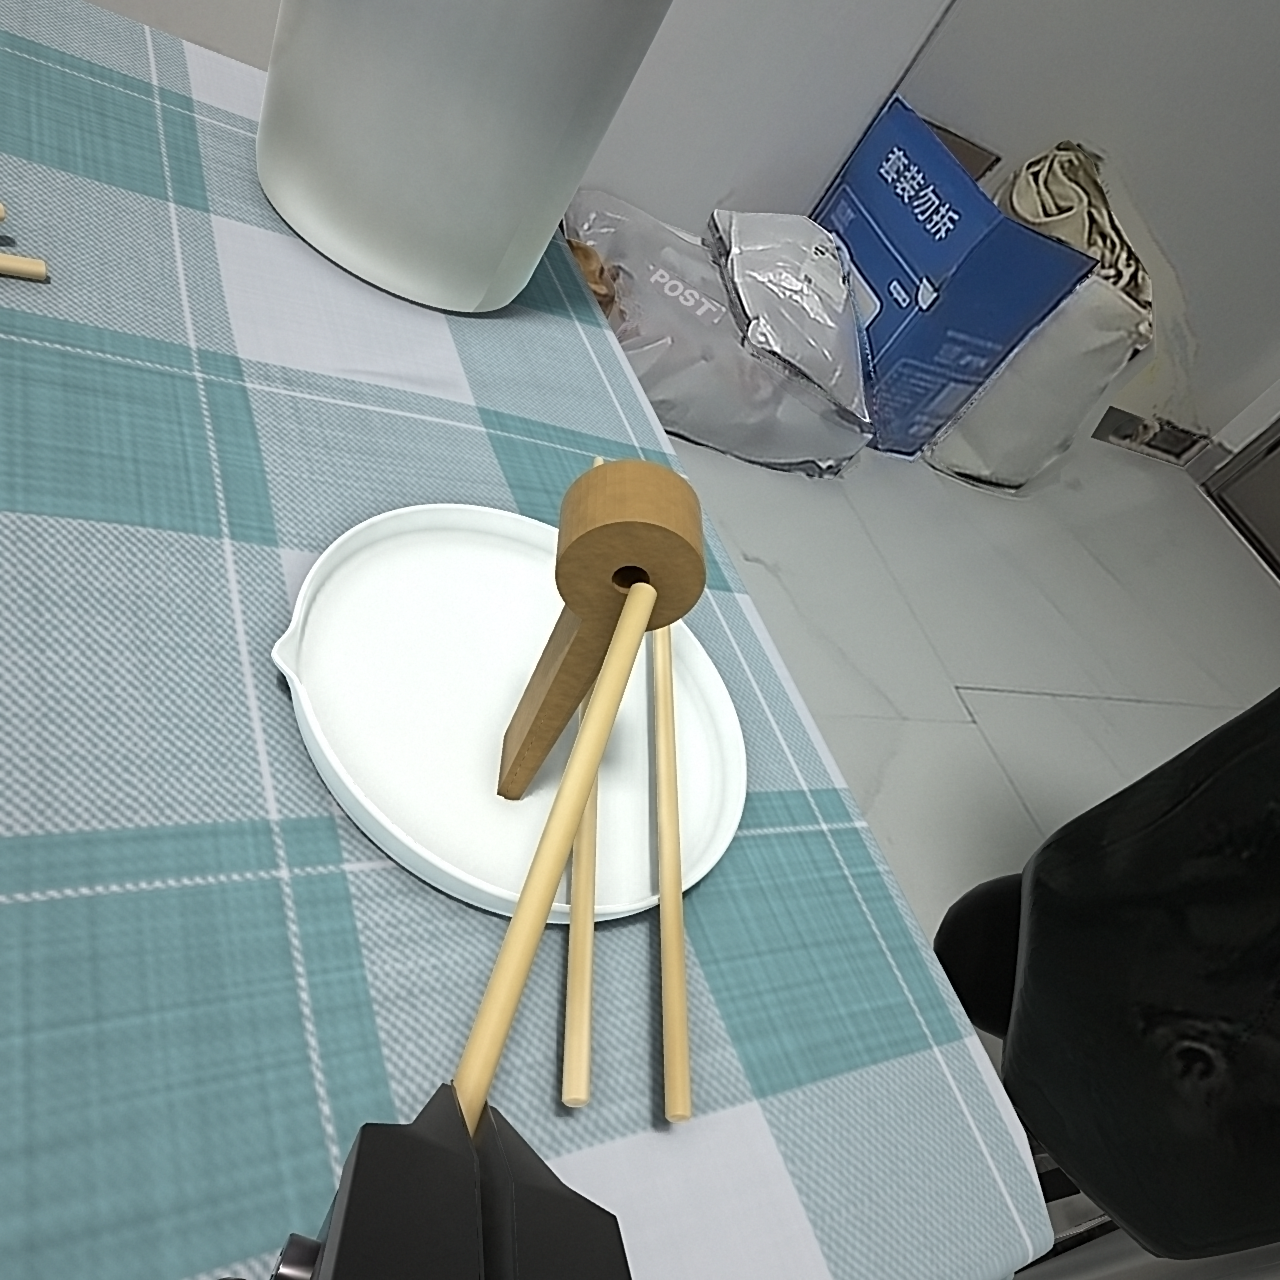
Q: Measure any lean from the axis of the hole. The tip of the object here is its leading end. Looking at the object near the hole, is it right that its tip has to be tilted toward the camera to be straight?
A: No

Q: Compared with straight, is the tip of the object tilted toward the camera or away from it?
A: The tip is tilted 12° toward the camera.

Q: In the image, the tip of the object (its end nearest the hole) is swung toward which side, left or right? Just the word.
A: right

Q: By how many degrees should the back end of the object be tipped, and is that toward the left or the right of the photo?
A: 16°, toward the right.

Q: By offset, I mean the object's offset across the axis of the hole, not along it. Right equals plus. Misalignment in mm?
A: 2.5 mm

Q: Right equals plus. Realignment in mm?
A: -2.5 mm

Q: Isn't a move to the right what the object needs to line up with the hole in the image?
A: No
